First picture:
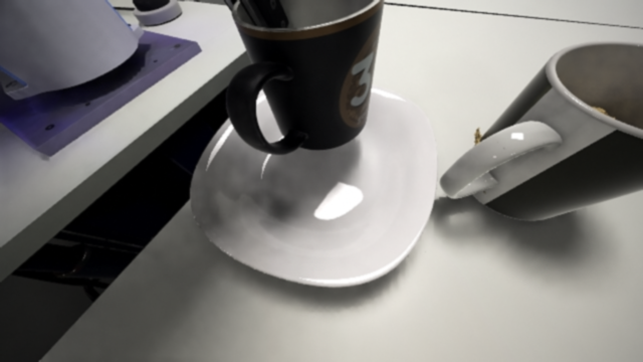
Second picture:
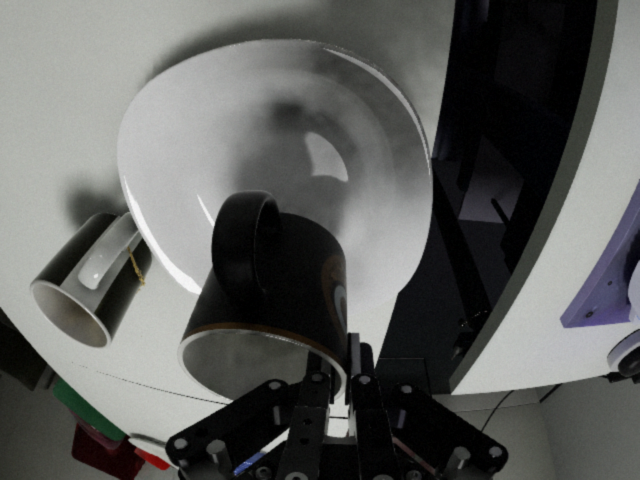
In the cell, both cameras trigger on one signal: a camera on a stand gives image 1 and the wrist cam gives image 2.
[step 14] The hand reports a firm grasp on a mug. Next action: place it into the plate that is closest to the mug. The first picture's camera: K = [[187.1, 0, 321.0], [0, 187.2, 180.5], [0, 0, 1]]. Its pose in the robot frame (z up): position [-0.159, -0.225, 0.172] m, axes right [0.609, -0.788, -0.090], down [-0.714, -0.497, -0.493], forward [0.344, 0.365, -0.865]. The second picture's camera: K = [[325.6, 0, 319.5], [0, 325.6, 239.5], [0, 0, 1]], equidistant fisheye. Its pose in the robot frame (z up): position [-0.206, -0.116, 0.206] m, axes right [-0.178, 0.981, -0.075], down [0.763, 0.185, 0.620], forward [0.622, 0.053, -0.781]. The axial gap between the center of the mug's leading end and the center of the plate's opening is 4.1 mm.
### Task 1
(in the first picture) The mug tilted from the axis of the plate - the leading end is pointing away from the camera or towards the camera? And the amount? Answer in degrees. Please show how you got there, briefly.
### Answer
If it were straight, the mug would be seen about 49° from end-on
It's seen about 49° from end-on
Its tail end leans 49 - 49 = 0°
=> 0°
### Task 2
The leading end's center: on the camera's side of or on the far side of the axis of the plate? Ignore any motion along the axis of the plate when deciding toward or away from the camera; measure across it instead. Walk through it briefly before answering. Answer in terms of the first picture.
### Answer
The first picture: leading end at [322, 116], plate at [317, 148]
The second picture: leading end at [283, 263], plate at [261, 218]
Let g be the gap along the axis, d the offset away from the first picture's camera, and s the offset to the right in the first picture
s ≈ 8.2 mm
In the first picture it looks 29.4 mm out along the axis: 0.64 g + 0.76 d - 0.03 s = 29.4
In the second picture it looks 24.9 mm across the axis (right is positive): 0.83 d - 0.55 s = 24.9
Solving: g = 4.2 mm, d = 35.4 mm
=> Far side
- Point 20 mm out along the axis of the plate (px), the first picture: [314, 132]
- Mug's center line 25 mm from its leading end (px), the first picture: [319, 93]
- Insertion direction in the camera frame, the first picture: [0.09, 0.49, 0.87]
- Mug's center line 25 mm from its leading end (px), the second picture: [277, 289]
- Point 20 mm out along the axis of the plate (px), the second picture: [254, 237]
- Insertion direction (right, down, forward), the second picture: [0.08, -0.62, 0.78]
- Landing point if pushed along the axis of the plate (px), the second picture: [284, 259]
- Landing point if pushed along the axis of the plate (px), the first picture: [322, 119]
